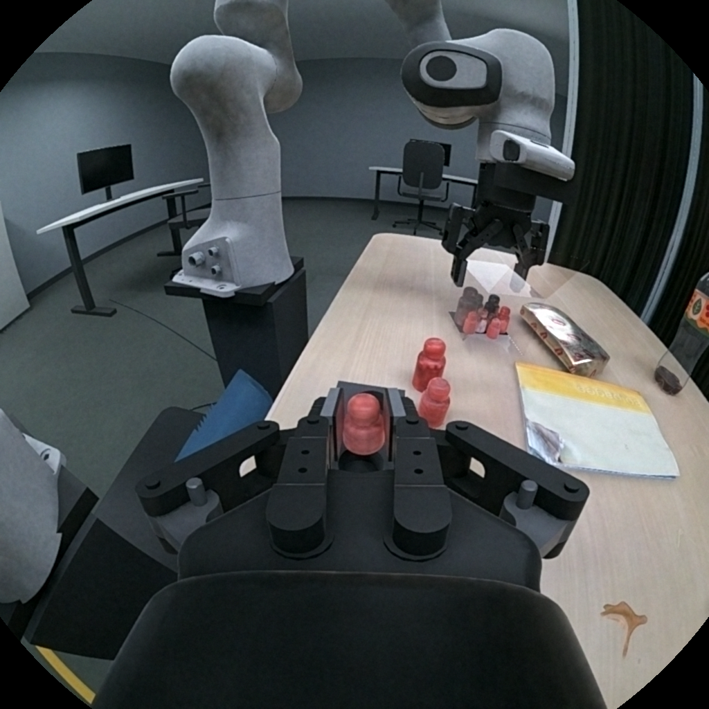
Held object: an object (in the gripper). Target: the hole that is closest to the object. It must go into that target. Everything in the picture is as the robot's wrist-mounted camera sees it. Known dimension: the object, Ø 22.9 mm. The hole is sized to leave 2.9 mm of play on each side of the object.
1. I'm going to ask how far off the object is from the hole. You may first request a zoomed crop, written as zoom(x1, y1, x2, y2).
zoom(270, 350, 420, 500)
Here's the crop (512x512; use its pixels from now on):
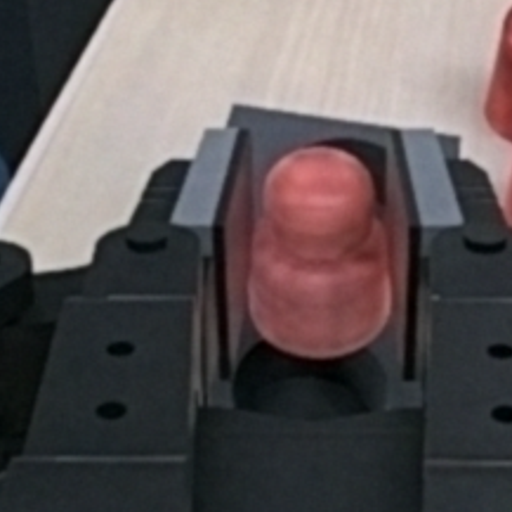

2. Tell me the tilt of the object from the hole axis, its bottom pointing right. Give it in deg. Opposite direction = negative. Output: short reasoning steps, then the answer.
Bottom at (319, 305)
20 mm back along its center line: (319, 218)
If it were straight, that would be at (328, 225)
The difference has a component of 9.7 px left
At about 6.63 px/mm, that's 9.7 / 6.63 = 1.5 mm
Its upper end leans asin(1.5 / 20) = 4° that way, so its bottom points right
Final answer: 4

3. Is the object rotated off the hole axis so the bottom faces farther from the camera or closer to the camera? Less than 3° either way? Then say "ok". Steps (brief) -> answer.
If it were straight, the object would be seen about 37° from end-on
It's seen about 41° from end-on
Its upper end leans 41 - 37 = 4° farther from the camera, so its bottom points closer to the camera
Final answer: closer

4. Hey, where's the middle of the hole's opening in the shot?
(311, 389)

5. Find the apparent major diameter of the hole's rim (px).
159

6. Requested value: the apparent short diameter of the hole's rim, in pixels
131

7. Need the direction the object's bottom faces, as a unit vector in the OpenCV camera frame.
[0.02, 0.84, 0.54]

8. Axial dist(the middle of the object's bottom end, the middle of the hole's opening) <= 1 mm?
no

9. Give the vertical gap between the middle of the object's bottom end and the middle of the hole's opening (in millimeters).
23.2

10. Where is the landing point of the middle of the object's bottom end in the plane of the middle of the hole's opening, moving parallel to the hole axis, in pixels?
(311, 382)

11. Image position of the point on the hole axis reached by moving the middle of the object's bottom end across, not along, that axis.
(319, 313)
